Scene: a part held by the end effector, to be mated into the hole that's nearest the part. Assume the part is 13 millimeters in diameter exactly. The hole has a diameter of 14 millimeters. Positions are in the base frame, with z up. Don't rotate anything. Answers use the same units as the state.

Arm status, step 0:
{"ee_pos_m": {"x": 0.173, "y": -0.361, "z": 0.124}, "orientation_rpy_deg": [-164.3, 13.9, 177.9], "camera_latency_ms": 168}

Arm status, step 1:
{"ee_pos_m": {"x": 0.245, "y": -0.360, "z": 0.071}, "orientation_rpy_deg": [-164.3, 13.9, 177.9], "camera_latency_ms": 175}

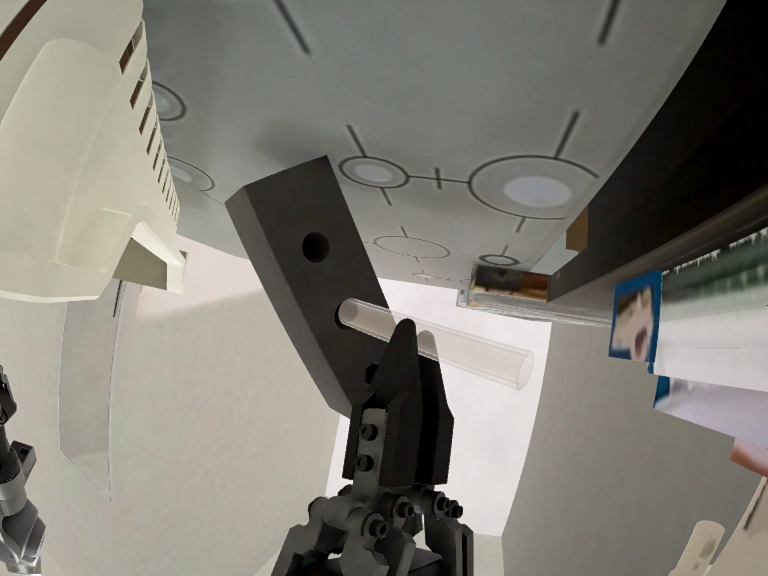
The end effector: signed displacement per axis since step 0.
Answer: {"x": 0.072, "y": 0.001, "z": -0.053}
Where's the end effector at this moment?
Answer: {"x": 0.245, "y": -0.360, "z": 0.071}
